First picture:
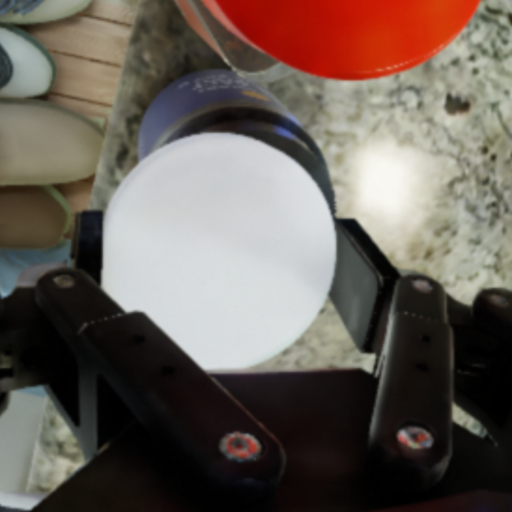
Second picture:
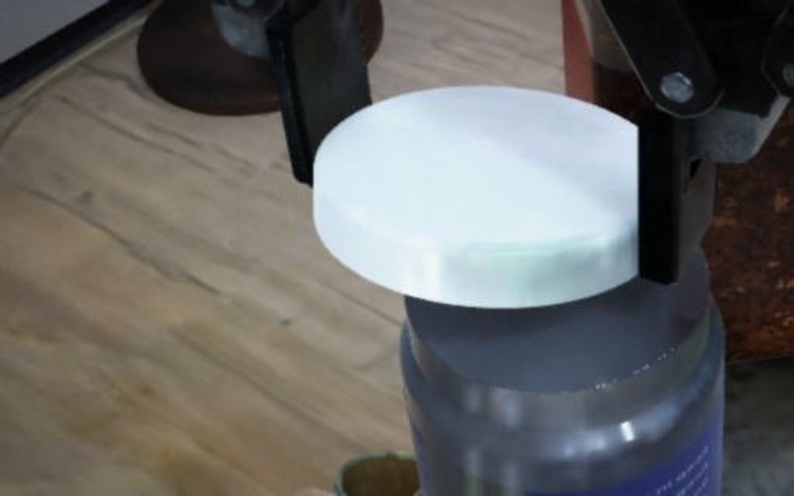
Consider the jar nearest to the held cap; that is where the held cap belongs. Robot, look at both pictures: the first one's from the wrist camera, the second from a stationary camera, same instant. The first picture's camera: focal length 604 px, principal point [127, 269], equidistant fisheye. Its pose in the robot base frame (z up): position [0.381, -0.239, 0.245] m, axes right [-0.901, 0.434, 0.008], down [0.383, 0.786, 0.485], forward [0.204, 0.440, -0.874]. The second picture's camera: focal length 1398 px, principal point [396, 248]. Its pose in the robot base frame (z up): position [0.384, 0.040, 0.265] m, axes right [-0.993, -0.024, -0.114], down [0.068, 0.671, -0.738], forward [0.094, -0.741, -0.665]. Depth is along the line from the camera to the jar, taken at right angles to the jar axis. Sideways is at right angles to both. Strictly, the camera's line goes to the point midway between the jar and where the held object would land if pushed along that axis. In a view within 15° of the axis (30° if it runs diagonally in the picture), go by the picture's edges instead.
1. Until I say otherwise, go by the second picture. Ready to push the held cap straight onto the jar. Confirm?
Not yet. Tilt the held cap's rear end 6° to the left and 11° toward the viewer, pivoting on its leading end. Shift the held cap 0.011 m to the right and 0.003 m toward the viewer. Then guide it straight on.
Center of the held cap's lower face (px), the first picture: [215, 250]
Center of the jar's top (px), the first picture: [247, 223]
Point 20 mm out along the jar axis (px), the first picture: [260, 253]
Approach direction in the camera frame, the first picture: [-0.01, -0.49, 0.87]
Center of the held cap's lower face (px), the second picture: [490, 212]
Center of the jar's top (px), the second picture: [554, 277]
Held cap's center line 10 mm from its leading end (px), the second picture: [492, 165]
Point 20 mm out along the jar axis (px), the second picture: [550, 197]
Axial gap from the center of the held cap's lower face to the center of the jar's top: 0.014 m
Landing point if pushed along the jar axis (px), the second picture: [495, 269]
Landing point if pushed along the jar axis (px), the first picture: [209, 228]
